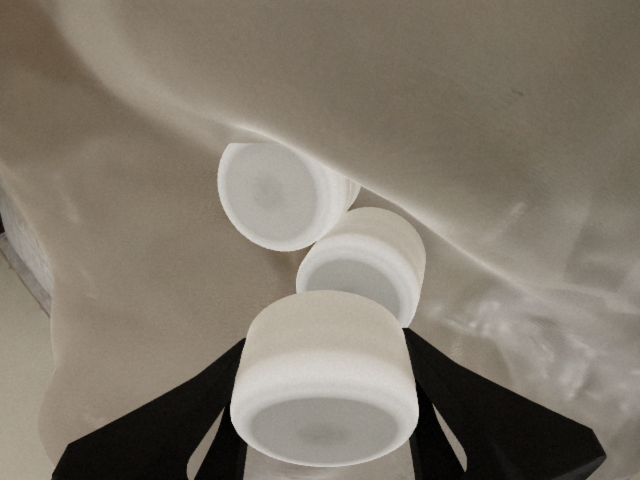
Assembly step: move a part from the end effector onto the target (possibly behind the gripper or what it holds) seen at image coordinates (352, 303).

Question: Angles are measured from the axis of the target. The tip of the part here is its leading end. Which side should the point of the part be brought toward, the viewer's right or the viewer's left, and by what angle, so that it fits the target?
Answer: The viewer's right, 18°

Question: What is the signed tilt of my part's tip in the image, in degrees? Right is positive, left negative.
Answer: -18°

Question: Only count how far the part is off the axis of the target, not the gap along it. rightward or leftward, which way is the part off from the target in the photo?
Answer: leftward

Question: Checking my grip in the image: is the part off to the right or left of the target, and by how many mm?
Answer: Left, 0.8 mm

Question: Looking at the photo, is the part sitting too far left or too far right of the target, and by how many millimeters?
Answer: Too far left, 0.8 mm
